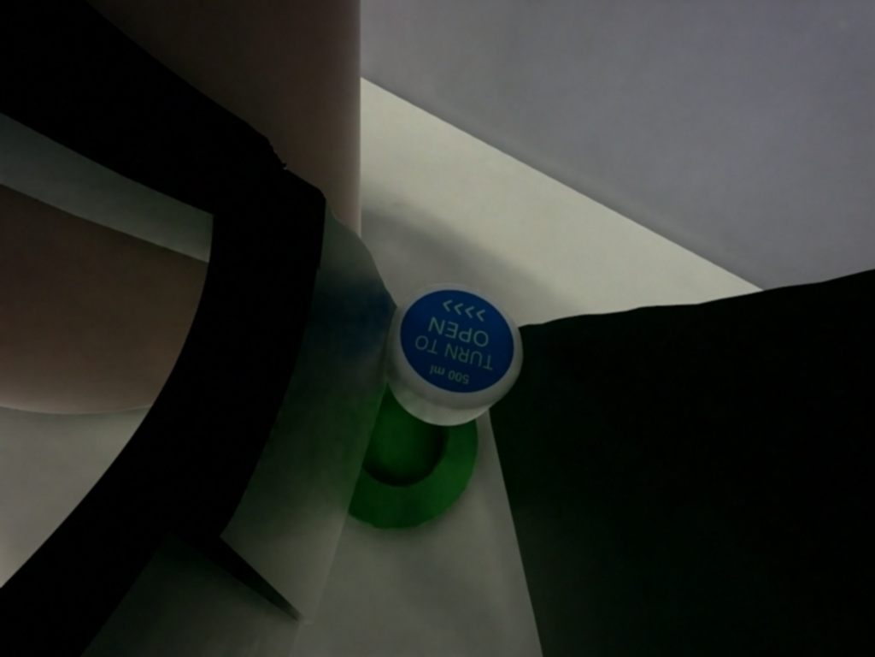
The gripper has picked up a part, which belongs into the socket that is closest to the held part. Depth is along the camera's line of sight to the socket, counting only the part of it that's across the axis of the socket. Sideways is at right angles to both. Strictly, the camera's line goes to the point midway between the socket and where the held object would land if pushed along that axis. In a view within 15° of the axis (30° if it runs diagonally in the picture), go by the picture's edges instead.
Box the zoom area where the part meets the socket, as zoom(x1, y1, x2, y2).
zoom(290, 260, 550, 520)
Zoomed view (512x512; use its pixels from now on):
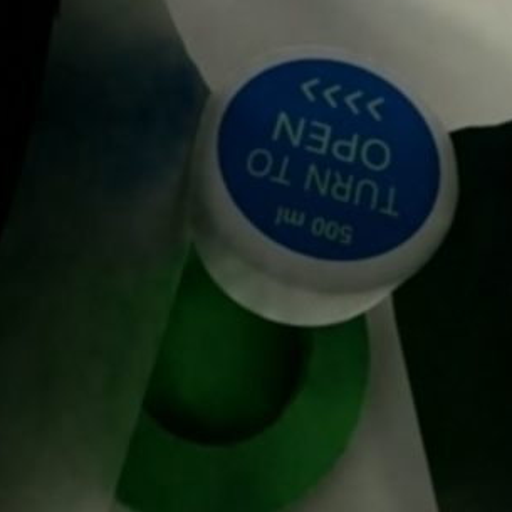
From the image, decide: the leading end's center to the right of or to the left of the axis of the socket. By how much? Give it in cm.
Right, 0.38 cm
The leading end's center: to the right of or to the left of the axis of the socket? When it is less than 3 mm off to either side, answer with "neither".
Right
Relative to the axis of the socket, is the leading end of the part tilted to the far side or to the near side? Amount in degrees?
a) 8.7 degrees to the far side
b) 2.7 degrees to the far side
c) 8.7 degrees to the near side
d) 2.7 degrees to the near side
b
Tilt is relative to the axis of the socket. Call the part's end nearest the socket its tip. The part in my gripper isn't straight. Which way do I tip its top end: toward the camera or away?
Away from the camera.
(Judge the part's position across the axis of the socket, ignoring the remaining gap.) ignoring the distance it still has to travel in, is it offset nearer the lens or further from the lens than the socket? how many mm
further from the lens, 12.4 mm
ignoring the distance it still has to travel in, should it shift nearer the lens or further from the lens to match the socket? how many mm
nearer the lens, 12.4 mm
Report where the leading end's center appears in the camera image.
[303, 207]
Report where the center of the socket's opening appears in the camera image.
[222, 336]
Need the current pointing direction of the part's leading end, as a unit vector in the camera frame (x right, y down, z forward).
[-0.16, 0.50, 0.85]
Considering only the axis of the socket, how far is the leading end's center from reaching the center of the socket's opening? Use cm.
Hard to tell when looking along the axis: about 2.30 to 3.40 cm. A side view would settle it.
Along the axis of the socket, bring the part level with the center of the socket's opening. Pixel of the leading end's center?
[269, 279]
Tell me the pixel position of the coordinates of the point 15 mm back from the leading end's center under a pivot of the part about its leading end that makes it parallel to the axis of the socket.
[330, 150]
